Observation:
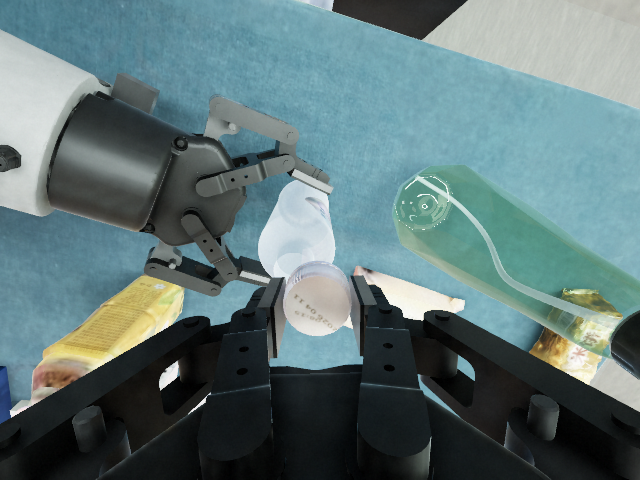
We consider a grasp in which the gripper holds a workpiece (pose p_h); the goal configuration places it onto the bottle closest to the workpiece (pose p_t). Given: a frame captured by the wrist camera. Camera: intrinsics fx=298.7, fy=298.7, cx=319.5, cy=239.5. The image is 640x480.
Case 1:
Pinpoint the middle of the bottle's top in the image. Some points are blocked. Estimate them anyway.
(293, 271)

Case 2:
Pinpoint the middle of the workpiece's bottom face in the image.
(317, 291)

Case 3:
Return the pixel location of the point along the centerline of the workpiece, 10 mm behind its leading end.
(317, 299)

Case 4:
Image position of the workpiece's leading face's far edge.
(315, 320)

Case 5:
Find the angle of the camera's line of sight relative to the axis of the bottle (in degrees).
25

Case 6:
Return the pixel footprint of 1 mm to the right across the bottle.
1.6

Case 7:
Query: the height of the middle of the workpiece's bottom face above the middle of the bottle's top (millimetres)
32.9

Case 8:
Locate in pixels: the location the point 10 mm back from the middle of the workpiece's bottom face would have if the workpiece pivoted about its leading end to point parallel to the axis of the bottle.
(318, 301)

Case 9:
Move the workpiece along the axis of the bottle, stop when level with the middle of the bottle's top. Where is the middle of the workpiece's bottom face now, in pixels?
(316, 265)

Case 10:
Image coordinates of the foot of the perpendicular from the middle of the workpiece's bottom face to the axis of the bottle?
(290, 298)

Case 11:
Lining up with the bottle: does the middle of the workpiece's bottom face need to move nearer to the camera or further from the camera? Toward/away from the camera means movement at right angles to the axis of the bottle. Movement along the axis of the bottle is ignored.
Further

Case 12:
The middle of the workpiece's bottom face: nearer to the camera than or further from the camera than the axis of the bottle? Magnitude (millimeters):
4.9 mm nearer

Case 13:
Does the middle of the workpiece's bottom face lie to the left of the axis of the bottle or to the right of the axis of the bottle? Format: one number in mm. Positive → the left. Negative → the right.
-14.0

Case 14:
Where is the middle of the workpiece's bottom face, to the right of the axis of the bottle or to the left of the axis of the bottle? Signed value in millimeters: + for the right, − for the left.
14.0

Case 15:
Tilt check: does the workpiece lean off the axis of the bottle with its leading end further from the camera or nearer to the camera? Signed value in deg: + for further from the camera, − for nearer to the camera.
7

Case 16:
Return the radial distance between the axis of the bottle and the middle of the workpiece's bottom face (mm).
14.8
